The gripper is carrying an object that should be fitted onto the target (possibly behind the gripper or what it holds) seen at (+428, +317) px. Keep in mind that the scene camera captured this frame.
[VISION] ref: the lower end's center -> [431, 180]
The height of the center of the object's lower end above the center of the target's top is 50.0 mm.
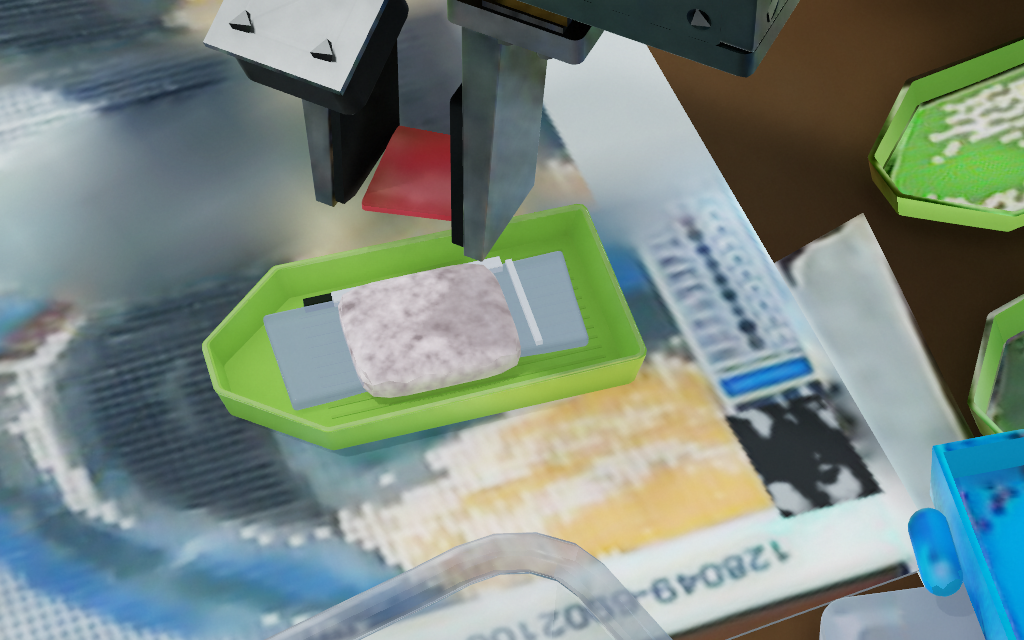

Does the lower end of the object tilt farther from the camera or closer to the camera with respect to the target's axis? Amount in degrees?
0 deg

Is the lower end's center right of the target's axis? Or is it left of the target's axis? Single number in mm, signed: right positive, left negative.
2.2

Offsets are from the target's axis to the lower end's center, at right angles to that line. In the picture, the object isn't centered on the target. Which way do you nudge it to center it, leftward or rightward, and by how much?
Leftward, 2.2 mm

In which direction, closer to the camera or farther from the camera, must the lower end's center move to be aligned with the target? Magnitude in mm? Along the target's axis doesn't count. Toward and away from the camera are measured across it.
farther, 8.4 mm

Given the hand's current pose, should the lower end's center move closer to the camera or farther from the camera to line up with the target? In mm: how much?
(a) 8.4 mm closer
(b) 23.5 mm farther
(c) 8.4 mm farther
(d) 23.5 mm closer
c

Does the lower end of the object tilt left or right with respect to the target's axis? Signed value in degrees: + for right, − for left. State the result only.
-1

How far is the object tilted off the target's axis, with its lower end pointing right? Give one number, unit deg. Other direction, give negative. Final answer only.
-1
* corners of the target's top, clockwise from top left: [339, 286], [484, 256], [519, 348], [370, 380]
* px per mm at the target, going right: 4.6
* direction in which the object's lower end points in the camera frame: [-0.01, 0.67, 0.74]
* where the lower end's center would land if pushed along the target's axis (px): [440, 345]
